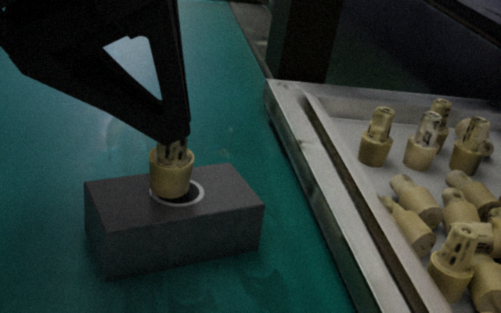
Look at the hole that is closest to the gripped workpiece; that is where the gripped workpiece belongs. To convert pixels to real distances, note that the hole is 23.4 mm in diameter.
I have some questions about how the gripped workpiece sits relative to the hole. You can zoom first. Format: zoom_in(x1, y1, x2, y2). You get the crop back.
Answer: zoom_in(110, 100, 230, 220)
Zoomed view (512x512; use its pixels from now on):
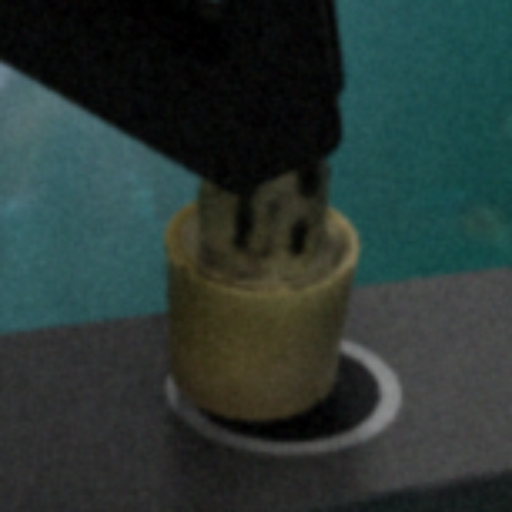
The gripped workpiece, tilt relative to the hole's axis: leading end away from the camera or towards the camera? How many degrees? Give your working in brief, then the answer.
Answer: If it were straight, the gripped workpiece would be seen about 57° from end-on
It's seen about 52° from end-on
Its top leans 57 - 52 = 5° towards the camera, so its leading end points away from the camera
Answer: away, 5°
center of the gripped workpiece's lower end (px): (252, 371)
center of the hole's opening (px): (284, 388)
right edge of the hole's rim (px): (381, 394)
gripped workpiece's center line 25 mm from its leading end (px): (265, 199)
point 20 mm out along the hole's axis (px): (295, 246)
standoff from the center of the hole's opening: 2.2 mm
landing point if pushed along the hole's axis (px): (251, 386)
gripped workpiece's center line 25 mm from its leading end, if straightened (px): (264, 189)
